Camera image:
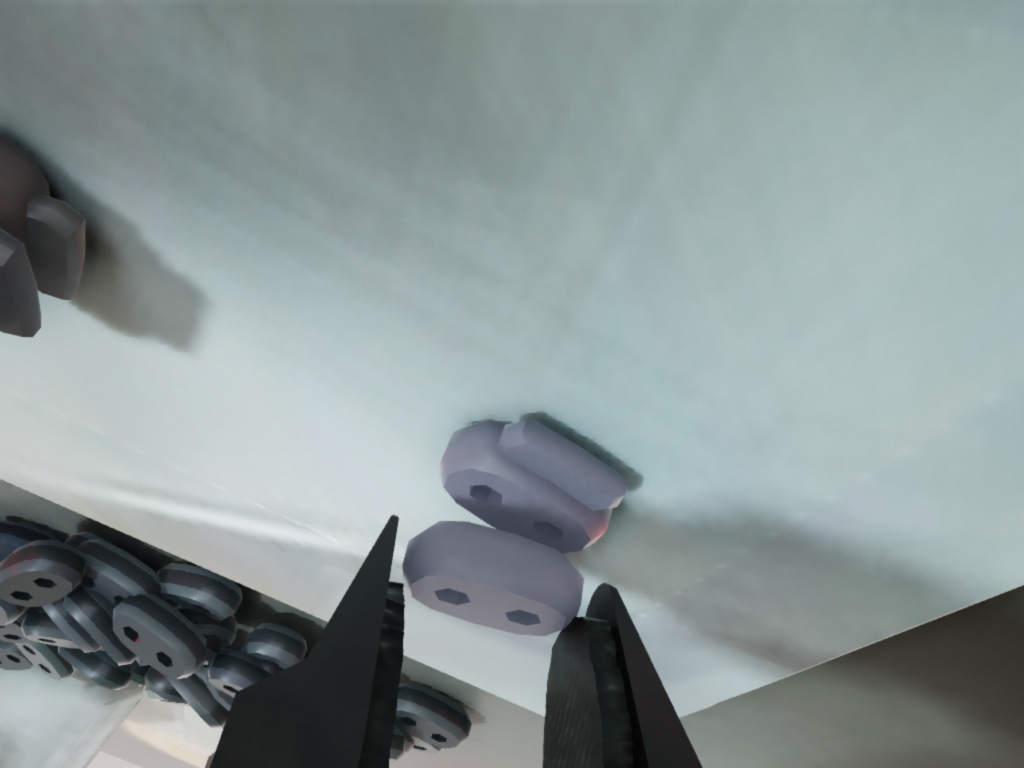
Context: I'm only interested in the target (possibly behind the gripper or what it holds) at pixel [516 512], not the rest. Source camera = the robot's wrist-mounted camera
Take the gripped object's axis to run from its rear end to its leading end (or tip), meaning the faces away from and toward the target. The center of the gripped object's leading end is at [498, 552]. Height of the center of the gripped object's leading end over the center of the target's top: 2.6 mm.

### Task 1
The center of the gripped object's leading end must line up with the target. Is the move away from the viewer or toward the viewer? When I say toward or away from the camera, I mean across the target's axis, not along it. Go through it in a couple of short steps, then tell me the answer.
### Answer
Leading end at [498, 552], target at [516, 512]
Gap along the axis ≈ 2.6 mm
Pushed straight on, it lands at [504, 534]
Its miss has a component of 24.5 px away from the viewer
Scale that way ≈ 3.74 px/mm
Offset = 24.5 / 3.74 = 6.6 mm
Final answer: toward
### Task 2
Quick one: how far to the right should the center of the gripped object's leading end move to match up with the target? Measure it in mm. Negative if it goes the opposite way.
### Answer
0.5
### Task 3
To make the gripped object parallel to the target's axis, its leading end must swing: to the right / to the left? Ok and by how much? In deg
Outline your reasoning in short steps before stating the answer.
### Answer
Leading end at [498, 552]
10 mm back along its center line: [483, 629]
If it were straight, that would be at [472, 627]
The difference has a component of 11.5 px to the right
At about 8.55 px/mm, that's 11.5 / 8.55 = 1.3 mm
Its rear end leans asin(1.3 / 10) = 7° that way, so its leading end points to the left
Final answer: right, 7 degrees
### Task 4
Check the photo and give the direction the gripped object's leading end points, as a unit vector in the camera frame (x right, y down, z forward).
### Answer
[0.16, -0.79, 0.60]
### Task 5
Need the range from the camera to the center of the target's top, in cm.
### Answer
10.6 cm
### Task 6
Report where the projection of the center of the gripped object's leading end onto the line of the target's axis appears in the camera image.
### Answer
[510, 531]
